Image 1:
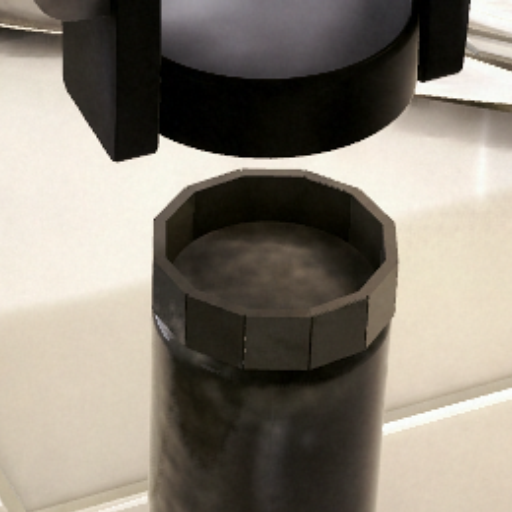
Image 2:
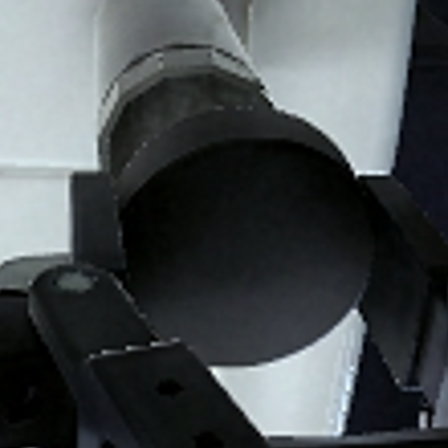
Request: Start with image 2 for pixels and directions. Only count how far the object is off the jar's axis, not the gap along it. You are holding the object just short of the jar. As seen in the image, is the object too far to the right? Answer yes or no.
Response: Yes
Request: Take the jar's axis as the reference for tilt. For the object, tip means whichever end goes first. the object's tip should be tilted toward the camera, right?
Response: no
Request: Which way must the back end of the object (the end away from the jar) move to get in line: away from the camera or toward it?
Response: Toward it
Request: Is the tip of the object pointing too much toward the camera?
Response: Yes
